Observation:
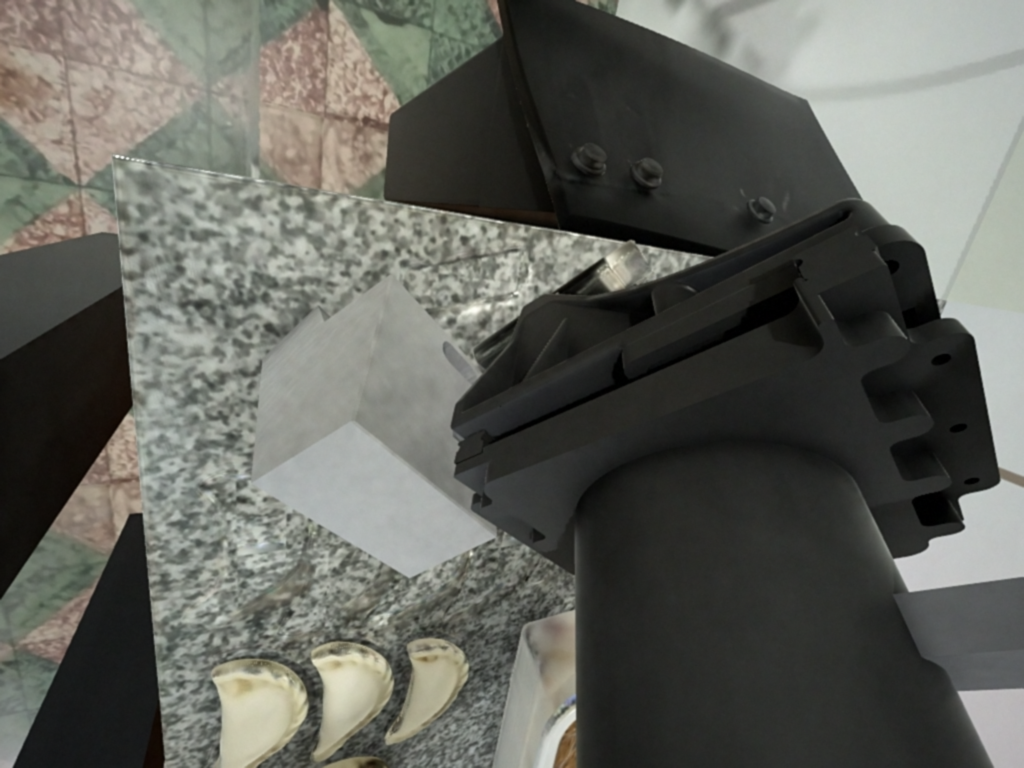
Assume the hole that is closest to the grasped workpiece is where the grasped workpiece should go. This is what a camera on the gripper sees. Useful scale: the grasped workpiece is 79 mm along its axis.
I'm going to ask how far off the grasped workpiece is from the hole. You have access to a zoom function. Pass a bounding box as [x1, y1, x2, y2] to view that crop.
[400, 190, 710, 500]
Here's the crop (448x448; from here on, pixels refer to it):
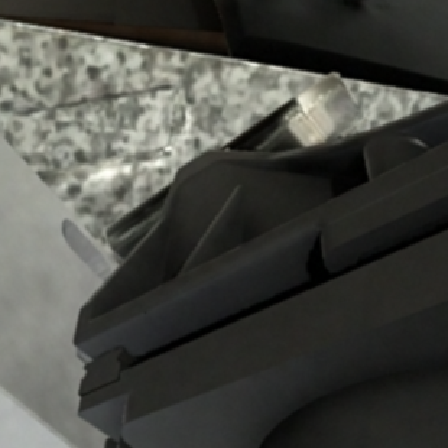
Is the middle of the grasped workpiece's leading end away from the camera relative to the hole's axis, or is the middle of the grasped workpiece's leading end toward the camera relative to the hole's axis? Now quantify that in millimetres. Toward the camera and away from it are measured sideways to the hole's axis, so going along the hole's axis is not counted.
6 mm toward
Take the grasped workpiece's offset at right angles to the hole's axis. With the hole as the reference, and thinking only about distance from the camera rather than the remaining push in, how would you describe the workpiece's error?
Closer to the camera than the target
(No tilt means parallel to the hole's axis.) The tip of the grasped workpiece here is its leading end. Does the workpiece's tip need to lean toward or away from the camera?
It needs to lean toward the camera.
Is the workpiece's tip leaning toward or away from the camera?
It's leaning away from the camera.
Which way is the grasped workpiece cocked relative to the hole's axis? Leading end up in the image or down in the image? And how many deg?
3 degrees down
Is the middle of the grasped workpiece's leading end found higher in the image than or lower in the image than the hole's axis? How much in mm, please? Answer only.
8 mm lower
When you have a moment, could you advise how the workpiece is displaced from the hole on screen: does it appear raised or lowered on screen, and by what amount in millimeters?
Lowered, 8 mm
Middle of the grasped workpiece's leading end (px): [129, 256]
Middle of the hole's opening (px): [88, 252]
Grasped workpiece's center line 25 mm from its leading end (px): [194, 213]
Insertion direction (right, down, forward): [-0.83, 0.48, 0.28]
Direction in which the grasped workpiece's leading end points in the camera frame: [-0.78, 0.49, 0.38]
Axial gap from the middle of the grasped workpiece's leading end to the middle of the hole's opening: 13 mm
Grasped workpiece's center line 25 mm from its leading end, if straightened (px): [198, 215]
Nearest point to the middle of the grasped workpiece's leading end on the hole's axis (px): [121, 232]
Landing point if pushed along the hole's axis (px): [95, 276]
